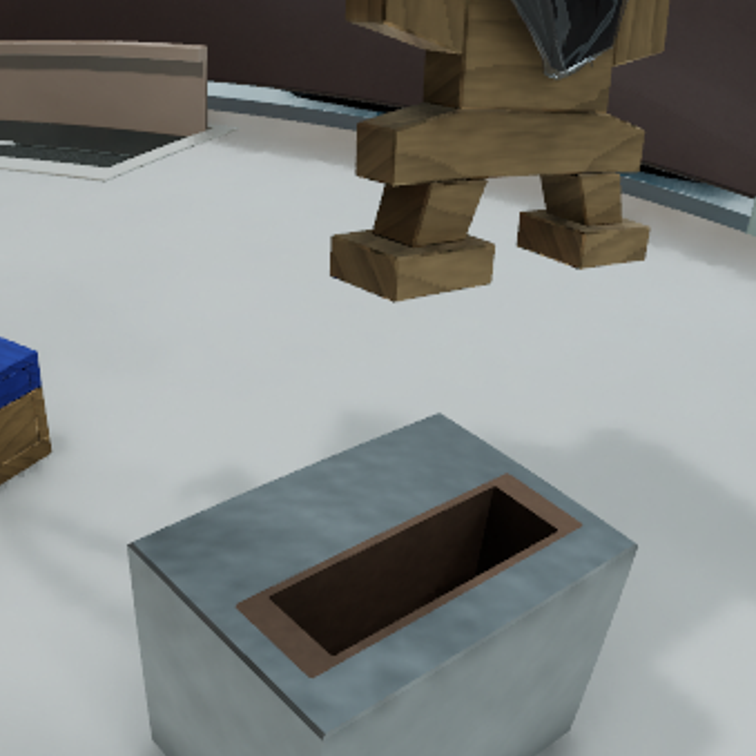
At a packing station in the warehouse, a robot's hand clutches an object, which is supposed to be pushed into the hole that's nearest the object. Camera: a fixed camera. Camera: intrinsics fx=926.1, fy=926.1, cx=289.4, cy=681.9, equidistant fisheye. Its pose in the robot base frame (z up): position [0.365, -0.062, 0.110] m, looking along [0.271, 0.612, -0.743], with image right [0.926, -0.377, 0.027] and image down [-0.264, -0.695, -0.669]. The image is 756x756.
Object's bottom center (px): (504, 264)
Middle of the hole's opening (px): (424, 560)
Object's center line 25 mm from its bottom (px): (524, 65)
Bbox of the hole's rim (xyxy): [267, 485, 559, 656]
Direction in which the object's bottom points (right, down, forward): [-0.01, 0.74, 0.67]
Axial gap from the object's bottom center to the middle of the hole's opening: 52.3 mm
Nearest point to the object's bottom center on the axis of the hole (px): (470, 248)
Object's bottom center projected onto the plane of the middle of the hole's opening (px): (449, 580)

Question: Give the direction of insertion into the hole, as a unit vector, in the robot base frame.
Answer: [0.00, 0.00, -1.00]

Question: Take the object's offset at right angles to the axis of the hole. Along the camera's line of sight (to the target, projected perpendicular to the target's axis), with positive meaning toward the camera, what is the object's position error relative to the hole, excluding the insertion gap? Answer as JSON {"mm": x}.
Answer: {"mm": 3.7}

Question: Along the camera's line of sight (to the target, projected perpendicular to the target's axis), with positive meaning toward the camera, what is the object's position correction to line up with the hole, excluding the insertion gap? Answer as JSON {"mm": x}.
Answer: {"mm": -3.7}

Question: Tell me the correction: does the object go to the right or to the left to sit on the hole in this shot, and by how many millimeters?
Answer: To the left, 4.4 millimeters

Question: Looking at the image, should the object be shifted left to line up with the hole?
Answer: Yes

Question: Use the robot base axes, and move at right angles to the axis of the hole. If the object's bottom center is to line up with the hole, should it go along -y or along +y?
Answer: +y

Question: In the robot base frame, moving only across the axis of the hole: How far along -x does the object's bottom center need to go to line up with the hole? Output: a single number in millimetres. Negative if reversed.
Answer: 1.5

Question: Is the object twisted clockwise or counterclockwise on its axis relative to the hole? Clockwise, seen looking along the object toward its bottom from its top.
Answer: Clockwise

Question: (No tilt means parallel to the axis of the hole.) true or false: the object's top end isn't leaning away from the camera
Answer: false
